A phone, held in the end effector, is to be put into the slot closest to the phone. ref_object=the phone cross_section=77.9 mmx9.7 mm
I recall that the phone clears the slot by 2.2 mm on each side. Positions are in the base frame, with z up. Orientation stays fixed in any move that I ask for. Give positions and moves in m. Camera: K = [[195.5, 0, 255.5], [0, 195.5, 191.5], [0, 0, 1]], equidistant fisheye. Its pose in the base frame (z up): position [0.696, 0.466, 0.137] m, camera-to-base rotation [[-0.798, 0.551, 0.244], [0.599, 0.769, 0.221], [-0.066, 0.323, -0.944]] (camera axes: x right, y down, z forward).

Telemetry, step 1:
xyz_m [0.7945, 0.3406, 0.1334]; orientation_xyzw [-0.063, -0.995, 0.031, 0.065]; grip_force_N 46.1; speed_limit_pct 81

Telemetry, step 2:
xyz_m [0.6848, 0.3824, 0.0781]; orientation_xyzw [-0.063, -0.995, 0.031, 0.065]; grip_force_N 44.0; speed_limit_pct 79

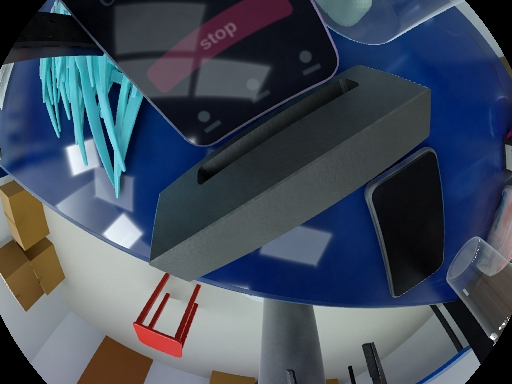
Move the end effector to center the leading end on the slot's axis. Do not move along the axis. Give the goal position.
[0.6866, 0.3868, 0.0867]

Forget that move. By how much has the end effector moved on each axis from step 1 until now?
[-0.1097, 0.0418, -0.0553]

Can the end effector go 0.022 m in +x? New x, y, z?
[0.7068, 0.3824, 0.0781]
